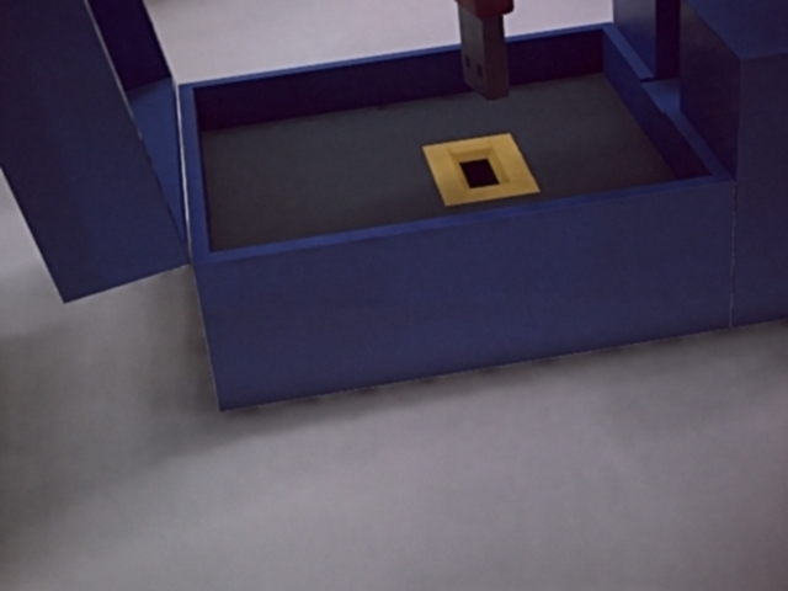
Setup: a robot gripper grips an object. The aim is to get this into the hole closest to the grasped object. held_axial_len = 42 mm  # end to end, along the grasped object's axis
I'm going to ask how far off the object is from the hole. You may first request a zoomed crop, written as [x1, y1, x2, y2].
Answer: [340, 0, 620, 280]
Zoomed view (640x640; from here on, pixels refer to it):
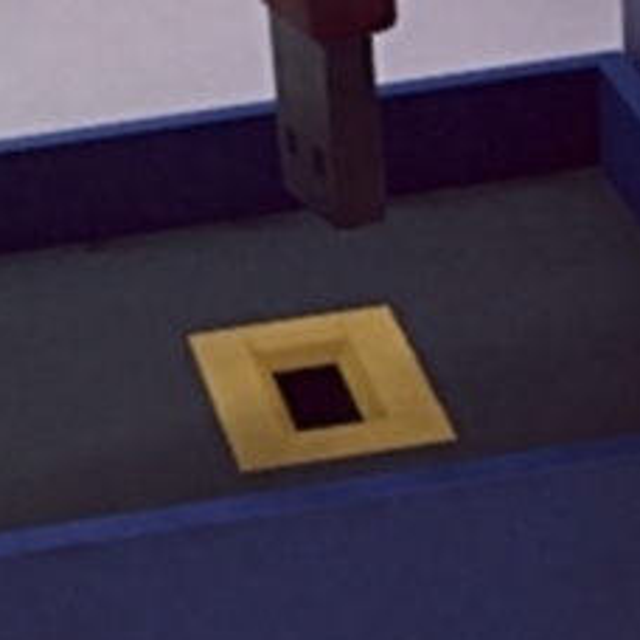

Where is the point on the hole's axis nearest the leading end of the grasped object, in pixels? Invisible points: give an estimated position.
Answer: (305,210)

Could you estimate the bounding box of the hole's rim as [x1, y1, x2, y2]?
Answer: [256, 340, 381, 430]

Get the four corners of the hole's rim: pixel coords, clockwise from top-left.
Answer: (256,353), (344,340), (381,416), (289,430)

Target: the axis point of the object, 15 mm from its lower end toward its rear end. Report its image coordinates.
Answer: (320,29)

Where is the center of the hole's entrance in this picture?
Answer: (317,384)

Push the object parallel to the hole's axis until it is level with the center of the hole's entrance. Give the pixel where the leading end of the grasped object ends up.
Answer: (345,379)

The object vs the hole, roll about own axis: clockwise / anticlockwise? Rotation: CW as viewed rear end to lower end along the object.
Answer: anticlockwise

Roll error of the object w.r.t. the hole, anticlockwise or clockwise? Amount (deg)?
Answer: anticlockwise, 12 degrees

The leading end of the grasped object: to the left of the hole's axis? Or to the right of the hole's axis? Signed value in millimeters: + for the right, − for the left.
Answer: +2

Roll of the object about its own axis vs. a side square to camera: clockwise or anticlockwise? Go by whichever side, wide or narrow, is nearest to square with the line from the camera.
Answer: anticlockwise

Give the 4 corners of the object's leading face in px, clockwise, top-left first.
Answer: (282,188), (331,175), (388,222), (338,235)

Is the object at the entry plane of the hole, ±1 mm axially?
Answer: no

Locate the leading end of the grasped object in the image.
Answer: (334,205)
